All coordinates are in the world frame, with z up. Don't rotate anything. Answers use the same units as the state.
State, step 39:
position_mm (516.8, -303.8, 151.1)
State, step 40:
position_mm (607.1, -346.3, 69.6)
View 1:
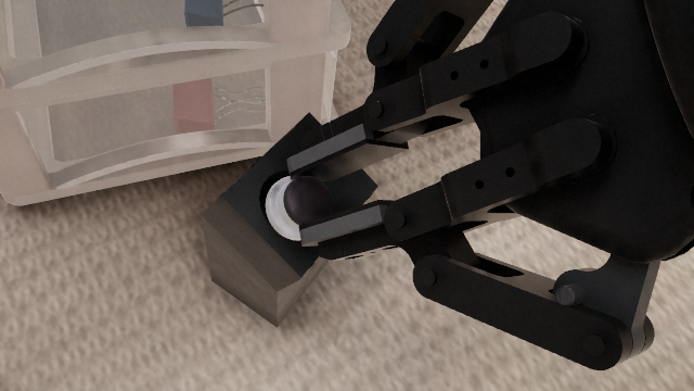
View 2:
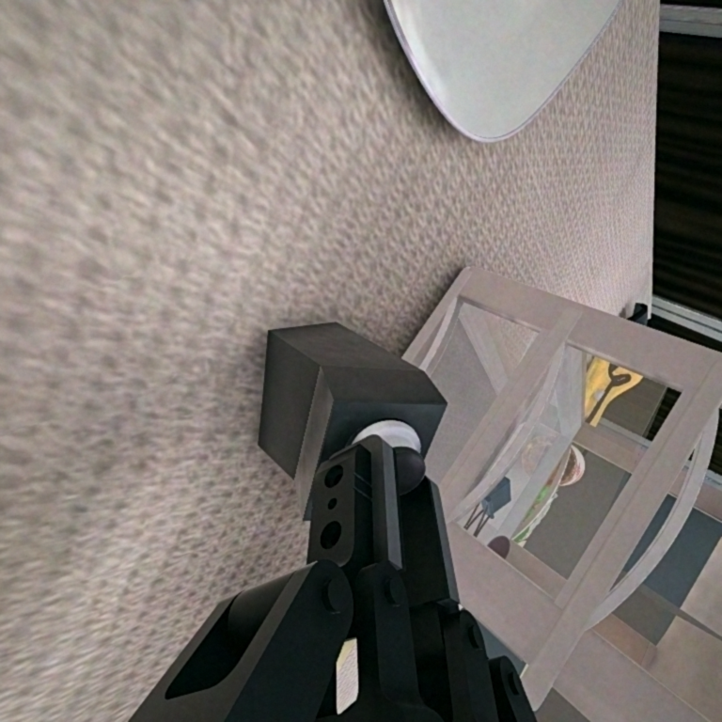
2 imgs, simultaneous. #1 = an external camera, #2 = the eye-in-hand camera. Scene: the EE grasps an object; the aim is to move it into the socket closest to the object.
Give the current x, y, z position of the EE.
(607.1, -346.3, 69.6)
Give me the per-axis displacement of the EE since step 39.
(90.3, -42.5, -81.5)
